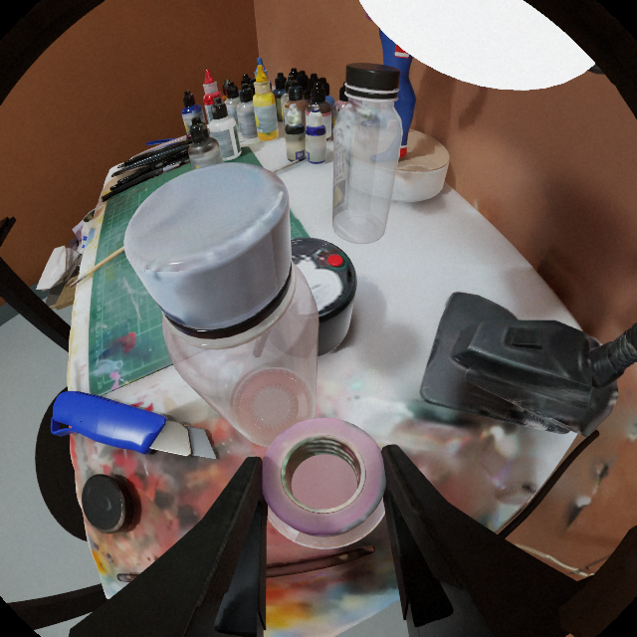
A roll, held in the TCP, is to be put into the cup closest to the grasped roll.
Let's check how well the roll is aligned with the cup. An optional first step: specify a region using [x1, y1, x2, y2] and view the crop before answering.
[190, 360, 460, 630]
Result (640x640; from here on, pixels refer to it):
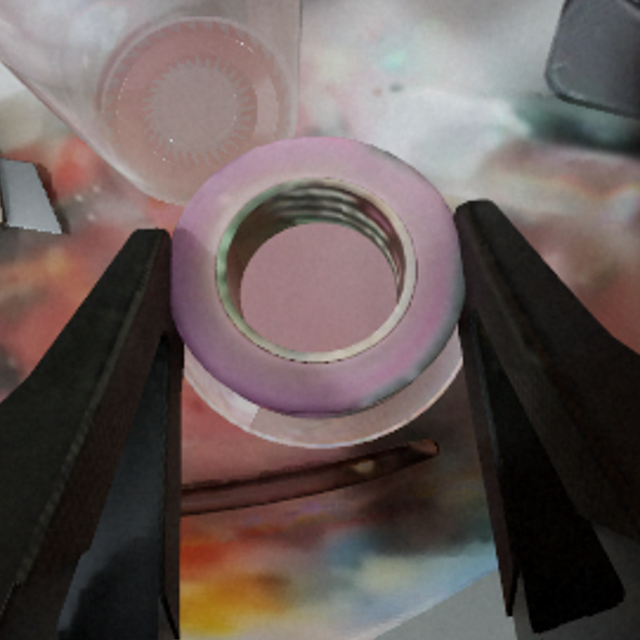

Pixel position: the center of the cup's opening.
[320, 299]

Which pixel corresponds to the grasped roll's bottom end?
[318, 293]

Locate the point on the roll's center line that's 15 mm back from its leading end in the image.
[316, 270]

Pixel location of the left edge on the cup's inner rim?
[165, 293]

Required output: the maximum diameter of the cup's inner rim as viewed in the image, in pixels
309 px

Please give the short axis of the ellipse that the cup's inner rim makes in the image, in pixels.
289 px

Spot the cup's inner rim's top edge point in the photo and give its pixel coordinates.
[320, 151]

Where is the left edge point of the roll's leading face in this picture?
[187, 290]

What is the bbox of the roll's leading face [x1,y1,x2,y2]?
[187, 177, 449, 418]

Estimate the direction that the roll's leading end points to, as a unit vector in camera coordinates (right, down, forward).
[0.04, 0.71, 0.70]

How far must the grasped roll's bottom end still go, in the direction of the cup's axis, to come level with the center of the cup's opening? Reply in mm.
Unclear when looking along the axis: probably 2 to 15 mm. A look from the side would settle it.

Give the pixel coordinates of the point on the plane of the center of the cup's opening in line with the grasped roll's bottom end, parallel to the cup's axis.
[318, 292]

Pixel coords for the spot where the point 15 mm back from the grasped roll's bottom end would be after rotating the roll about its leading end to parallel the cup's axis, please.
[318, 295]

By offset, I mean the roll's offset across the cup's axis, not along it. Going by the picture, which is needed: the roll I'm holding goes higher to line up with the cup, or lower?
lower

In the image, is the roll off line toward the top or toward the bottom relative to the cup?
Toward the top

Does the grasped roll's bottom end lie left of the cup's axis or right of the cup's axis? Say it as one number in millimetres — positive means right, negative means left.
-0.5

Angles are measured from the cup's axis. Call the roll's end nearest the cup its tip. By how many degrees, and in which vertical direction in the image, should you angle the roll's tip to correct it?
14° up

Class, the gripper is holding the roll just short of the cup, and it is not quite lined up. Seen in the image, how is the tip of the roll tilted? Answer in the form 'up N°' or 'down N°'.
down 14°

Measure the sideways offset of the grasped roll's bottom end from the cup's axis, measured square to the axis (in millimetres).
1.3 mm
